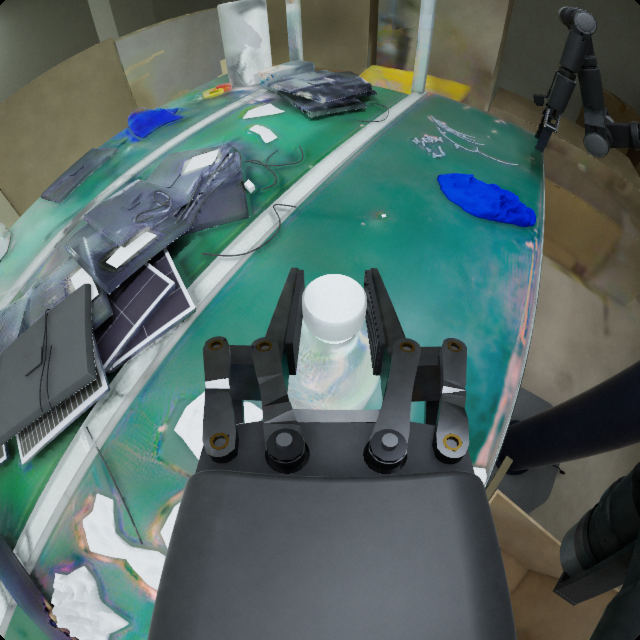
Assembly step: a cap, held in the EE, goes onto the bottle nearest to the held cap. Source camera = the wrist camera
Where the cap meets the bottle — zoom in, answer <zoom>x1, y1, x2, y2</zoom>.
<zoom>290, 290, 390, 390</zoom>
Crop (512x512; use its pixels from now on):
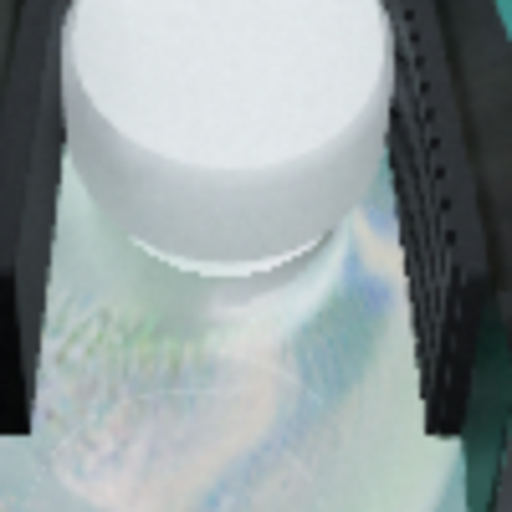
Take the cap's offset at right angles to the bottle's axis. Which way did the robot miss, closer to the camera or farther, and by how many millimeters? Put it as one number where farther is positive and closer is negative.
-2.1 mm
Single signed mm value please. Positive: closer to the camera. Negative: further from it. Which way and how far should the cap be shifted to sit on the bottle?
-2.1
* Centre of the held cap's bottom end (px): (225, 125)
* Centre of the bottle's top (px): (224, 161)
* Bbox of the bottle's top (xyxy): [99, 56, 350, 276]
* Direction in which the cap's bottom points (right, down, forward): [0.02, 0.53, 0.85]
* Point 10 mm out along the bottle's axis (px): (226, 119)
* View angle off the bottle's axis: 29°
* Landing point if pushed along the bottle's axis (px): (223, 177)
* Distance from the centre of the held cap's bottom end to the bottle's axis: 2.1 mm
